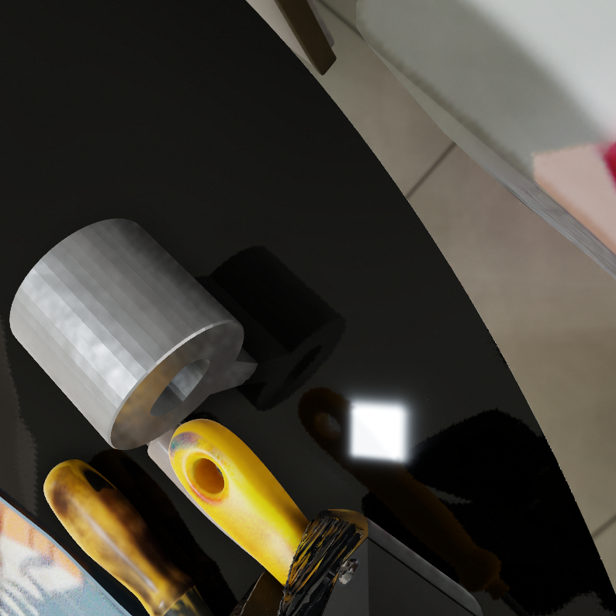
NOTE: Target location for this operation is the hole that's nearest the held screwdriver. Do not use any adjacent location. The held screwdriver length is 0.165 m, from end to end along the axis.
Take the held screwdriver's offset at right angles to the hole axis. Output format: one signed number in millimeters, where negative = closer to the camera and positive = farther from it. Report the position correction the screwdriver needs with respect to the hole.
-3
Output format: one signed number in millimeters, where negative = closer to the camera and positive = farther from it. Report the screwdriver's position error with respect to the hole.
3
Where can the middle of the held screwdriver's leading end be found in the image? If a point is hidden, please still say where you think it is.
[179, 426]
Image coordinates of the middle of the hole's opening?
[180, 387]
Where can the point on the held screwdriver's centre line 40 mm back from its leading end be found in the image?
[282, 540]
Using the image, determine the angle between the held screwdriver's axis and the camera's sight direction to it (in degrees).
73.8°
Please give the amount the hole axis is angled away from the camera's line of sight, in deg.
70.7°
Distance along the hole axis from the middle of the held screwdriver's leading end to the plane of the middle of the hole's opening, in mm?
7 mm
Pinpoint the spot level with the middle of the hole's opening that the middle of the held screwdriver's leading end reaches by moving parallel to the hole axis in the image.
[162, 409]
